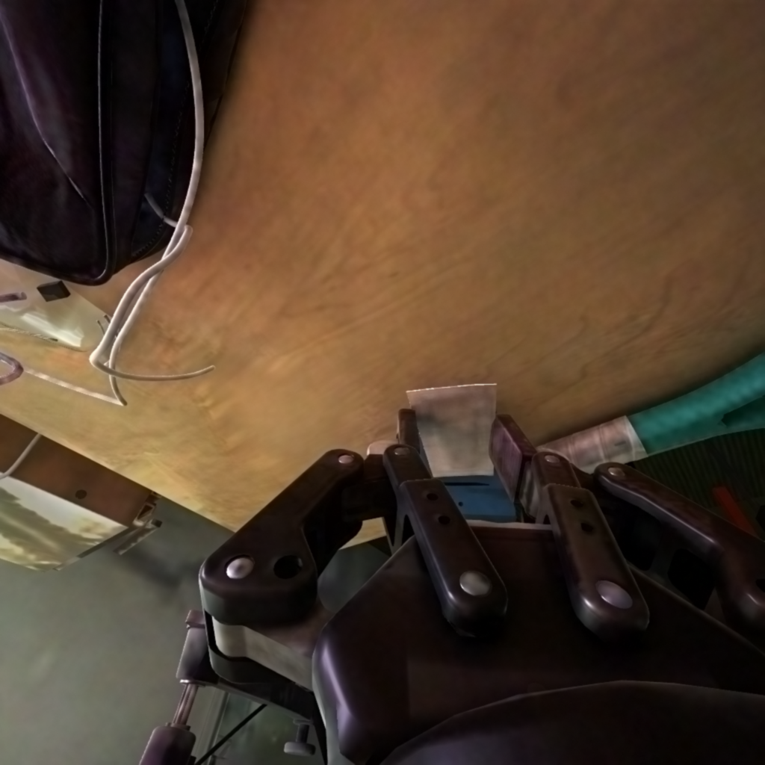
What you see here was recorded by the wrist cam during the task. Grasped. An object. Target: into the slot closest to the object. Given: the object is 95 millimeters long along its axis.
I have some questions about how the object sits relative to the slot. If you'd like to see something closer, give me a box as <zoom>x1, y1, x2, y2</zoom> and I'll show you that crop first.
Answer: <zoom>360, 300, 600, 540</zoom>
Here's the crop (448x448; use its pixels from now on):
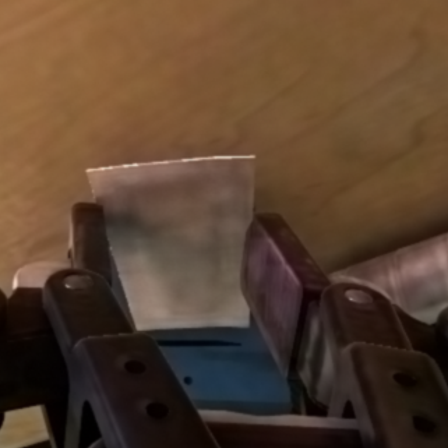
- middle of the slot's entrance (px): (185, 343)
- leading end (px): (191, 327)
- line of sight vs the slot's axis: 33 degrees
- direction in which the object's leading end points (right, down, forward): [0.23, 0.57, 0.79]
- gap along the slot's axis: 13 mm
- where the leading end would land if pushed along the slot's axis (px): (190, 350)
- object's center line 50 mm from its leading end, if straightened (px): (199, 222)
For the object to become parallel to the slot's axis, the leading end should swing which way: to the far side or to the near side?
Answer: near side
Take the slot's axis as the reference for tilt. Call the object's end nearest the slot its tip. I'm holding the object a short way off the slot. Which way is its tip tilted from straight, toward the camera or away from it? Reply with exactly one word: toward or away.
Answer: away
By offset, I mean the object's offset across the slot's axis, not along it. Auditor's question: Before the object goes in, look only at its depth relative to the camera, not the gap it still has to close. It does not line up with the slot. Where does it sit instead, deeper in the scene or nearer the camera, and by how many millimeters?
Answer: Nearer the camera, 3 mm
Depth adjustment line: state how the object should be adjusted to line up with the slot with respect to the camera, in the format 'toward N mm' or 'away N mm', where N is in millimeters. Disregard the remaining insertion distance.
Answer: away 3 mm
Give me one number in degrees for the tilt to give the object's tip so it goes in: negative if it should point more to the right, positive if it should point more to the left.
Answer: +5°
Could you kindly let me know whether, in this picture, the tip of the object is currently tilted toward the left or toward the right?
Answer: The tip is tilted toward the right.
